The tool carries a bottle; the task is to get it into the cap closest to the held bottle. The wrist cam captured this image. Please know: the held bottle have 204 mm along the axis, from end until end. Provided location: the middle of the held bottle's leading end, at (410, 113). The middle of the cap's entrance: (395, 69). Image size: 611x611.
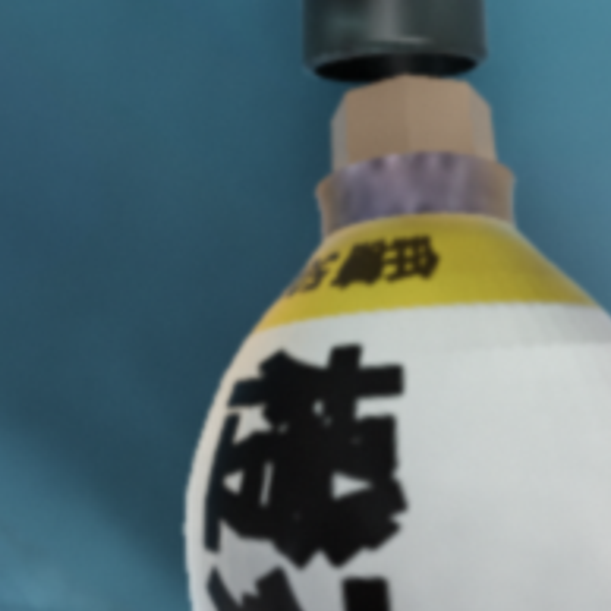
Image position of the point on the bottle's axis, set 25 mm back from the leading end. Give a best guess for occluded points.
(422, 270)

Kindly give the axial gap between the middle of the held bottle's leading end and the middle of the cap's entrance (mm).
7

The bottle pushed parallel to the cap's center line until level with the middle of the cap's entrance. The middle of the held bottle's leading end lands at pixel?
(408, 66)

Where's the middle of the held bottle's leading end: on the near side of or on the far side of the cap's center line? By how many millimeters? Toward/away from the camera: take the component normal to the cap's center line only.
Hard to tell from this view: somewhere between 11 mm to the near side and 1 mm to the far side. A closer look or another angle would help.

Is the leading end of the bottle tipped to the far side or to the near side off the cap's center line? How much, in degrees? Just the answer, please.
20° to the far side

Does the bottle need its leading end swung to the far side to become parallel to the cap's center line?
No

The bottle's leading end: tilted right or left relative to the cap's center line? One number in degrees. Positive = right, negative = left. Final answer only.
-1
